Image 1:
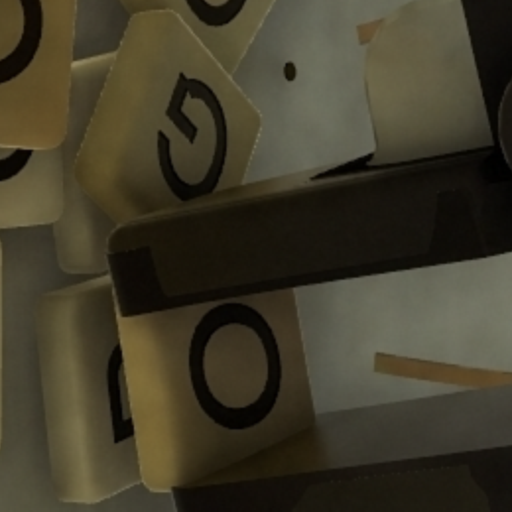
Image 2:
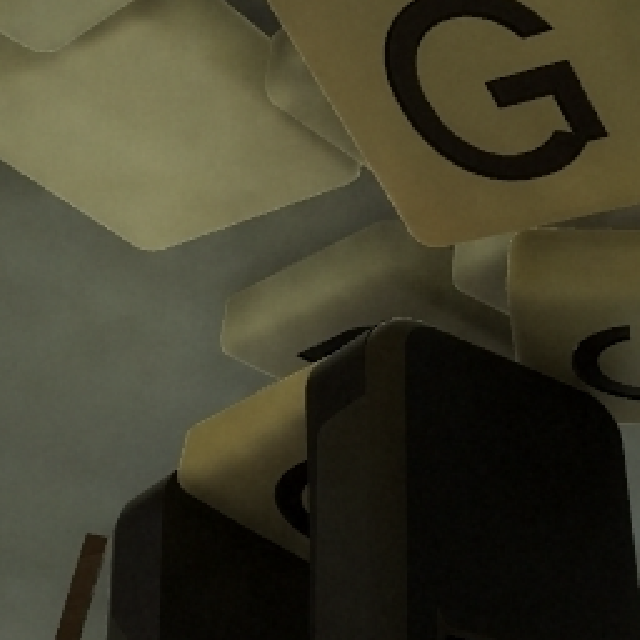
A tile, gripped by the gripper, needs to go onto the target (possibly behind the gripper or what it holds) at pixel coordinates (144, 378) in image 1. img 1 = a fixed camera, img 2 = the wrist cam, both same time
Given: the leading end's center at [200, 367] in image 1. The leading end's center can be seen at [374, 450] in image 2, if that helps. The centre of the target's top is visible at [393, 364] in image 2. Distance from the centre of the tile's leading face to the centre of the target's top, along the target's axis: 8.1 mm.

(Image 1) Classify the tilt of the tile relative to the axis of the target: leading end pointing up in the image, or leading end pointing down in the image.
down
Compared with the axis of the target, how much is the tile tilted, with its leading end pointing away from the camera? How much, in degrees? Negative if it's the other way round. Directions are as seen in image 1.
10.6
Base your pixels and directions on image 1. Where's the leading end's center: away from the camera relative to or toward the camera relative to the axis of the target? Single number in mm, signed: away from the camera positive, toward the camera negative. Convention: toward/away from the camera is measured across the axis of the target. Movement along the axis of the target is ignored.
-2.7
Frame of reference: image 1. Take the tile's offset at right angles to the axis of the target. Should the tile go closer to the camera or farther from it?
Farther
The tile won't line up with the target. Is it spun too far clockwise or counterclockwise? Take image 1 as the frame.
It's spun 4.3° too far clockwise.
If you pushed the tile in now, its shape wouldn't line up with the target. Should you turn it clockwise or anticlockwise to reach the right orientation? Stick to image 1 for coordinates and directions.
Turn it anticlockwise.
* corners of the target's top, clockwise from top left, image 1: [69, 296], [192, 259], [211, 453], [91, 509]
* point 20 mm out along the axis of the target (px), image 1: [331, 385]
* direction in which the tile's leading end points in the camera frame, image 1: [-0.73, 0.19, 0.66]
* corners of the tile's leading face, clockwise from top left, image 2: [178, 428], [384, 321], [569, 471], [365, 559]
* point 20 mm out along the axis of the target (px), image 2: [363, 636]
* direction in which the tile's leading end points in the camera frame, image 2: [0.06, -0.69, 0.72]
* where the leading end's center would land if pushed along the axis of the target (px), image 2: [386, 345]
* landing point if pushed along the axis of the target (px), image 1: [127, 365]
